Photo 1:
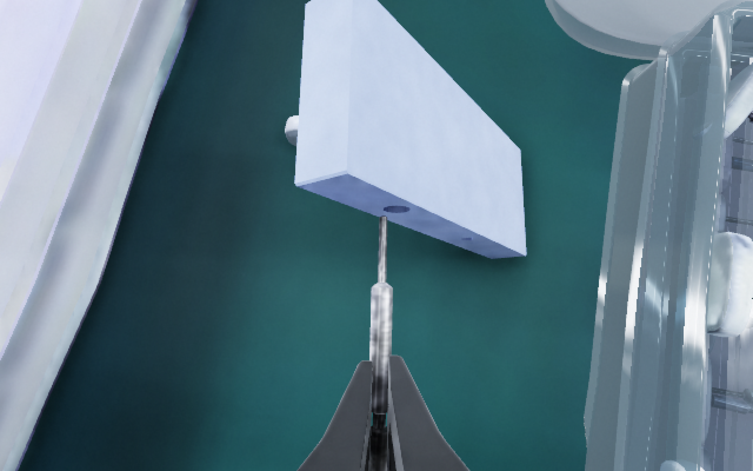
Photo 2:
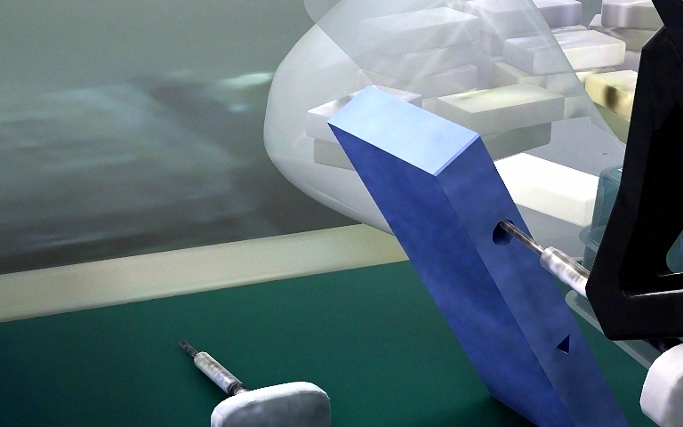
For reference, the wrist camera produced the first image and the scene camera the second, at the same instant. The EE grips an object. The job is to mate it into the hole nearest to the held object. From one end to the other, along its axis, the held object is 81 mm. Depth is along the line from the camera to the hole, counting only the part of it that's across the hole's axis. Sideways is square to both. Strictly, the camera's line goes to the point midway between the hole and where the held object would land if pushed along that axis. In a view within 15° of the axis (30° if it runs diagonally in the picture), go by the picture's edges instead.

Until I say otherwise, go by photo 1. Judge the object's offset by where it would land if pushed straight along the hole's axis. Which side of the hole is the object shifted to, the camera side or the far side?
The camera side, 4.6 mm.

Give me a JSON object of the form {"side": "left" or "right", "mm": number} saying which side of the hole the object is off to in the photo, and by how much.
{"side": "left", "mm": 3.6}

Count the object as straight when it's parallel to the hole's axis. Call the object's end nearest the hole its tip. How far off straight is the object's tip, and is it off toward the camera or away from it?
8°, toward the camera

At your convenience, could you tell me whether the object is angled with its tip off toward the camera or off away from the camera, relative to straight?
Toward

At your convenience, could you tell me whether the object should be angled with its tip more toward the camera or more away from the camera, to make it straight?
Away
